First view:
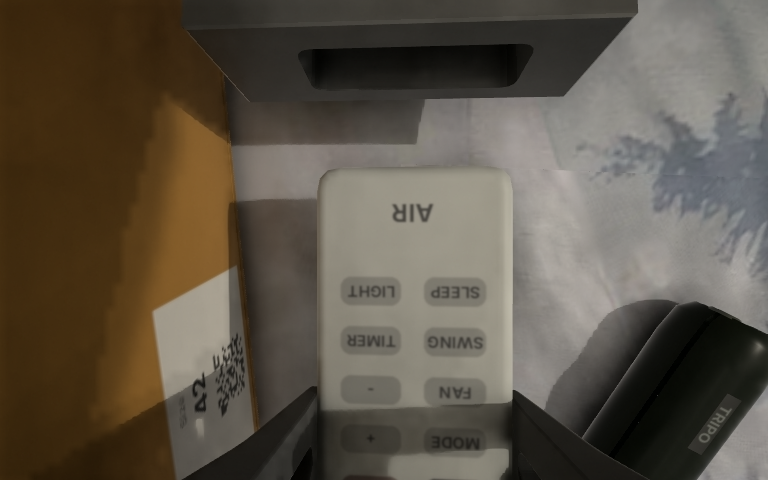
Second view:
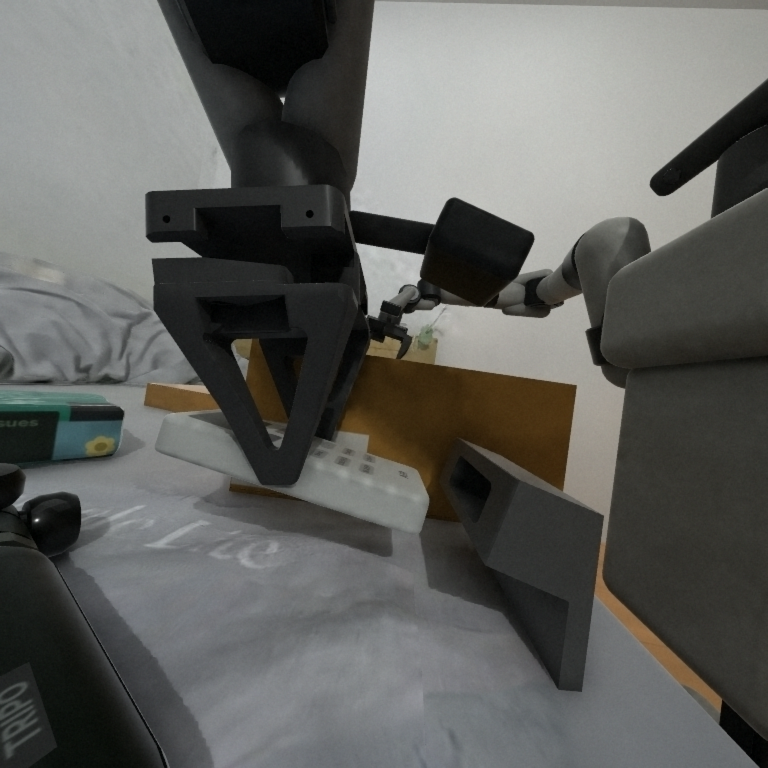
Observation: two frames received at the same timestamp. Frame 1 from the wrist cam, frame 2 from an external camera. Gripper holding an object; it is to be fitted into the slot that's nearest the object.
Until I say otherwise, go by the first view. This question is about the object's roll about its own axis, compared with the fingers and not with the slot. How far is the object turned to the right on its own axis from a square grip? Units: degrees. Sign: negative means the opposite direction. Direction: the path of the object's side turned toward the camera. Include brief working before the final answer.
Across its leading end, its midline runs from (329, 171) to (499, 169)
Square in the fingers, that would run from (328, 170) to (499, 169)
So it's rolled about 2° to the left
Final answer: -2
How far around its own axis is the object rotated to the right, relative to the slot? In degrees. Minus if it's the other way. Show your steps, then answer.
Across its leading end, its midline runs from (329, 171) to (499, 169)
Matched to the slot, that would run from (328, 171) to (499, 169)
So it's rolled about 1° to the left
Final answer: -1
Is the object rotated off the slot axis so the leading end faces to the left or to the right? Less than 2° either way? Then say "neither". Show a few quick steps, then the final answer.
Leading end at (413, 170)
50 mm back along its center line: (413, 366)
If it were straight, that would be at (413, 371)
The difference has a component of 0.4 px to the left
At about 4.02 px/mm, that's 0.4 / 4.02 = 0.1 mm
Its tail end leans asin(0.1 / 50) = 0° that way
Final answer: neither
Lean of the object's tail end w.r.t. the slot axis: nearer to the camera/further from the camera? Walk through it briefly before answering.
Leading end at (413, 170)
50 mm back along its center line: (413, 366)
If it were straight, that would be at (413, 371)
The difference has a component of 4.3 px further from the camera
At about 0.91 px/mm, that's 4.3 / 0.91 = 4.7 mm
Its tail end leans asin(4.7 / 50) = 5° that way, so its leading end points nearer to the camera
Final answer: further
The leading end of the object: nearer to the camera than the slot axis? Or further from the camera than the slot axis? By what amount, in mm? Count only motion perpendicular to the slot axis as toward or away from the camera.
15.4 mm further
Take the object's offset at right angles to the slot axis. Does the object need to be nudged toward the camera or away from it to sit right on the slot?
Toward it
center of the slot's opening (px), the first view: (413, 70)
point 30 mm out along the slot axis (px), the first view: (413, 204)
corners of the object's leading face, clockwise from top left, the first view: (322, 165), (507, 163), (493, 174), (335, 176)
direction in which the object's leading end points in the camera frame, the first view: [0.00, -1.00, 0.00]
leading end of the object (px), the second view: (420, 498)
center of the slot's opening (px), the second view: (466, 483)
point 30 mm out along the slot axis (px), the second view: (410, 460)
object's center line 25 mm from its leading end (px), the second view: (372, 482)
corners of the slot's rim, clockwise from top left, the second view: (460, 454), (493, 484), (475, 526), (448, 483)
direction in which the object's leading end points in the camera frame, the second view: [0.95, 0.30, -0.02]
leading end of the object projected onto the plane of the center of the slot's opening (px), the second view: (454, 512)
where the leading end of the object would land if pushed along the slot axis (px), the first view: (413, 100)
